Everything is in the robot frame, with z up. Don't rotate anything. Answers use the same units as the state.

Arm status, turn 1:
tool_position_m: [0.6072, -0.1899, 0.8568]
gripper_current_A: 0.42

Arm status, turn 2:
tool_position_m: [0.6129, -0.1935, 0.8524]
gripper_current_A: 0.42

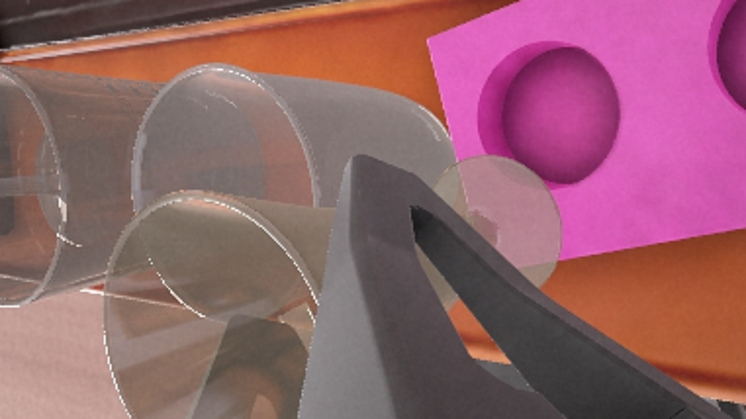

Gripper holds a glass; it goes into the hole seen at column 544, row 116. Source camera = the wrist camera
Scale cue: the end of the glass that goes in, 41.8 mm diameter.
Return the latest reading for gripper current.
0.42 A

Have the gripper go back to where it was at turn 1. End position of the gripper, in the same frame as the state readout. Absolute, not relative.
[0.6072, -0.1899, 0.8568]

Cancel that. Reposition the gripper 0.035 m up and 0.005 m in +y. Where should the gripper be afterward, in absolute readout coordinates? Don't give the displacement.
[0.6129, -0.1885, 0.8874]
